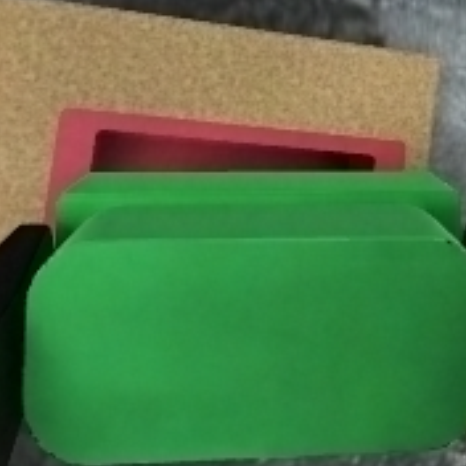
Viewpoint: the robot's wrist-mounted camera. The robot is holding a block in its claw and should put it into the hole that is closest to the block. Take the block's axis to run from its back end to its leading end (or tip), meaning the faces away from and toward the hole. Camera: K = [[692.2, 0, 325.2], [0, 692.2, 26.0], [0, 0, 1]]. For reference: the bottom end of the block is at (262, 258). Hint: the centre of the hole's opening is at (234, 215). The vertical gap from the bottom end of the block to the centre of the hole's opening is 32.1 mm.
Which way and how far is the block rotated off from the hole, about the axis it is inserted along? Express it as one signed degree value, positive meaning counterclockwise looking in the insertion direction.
+7°
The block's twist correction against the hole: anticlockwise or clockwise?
The twist correction is clockwise.
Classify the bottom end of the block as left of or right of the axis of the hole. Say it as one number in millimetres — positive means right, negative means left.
-0.9
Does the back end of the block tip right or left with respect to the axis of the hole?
Left
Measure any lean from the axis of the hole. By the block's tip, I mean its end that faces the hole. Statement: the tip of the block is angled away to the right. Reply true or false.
true
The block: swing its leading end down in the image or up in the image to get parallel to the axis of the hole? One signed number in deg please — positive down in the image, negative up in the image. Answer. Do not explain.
-1
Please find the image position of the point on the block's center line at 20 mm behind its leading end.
(263, 297)
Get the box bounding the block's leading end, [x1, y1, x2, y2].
[80, 171, 433, 351]
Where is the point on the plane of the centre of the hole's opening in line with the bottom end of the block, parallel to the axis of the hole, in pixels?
(230, 215)
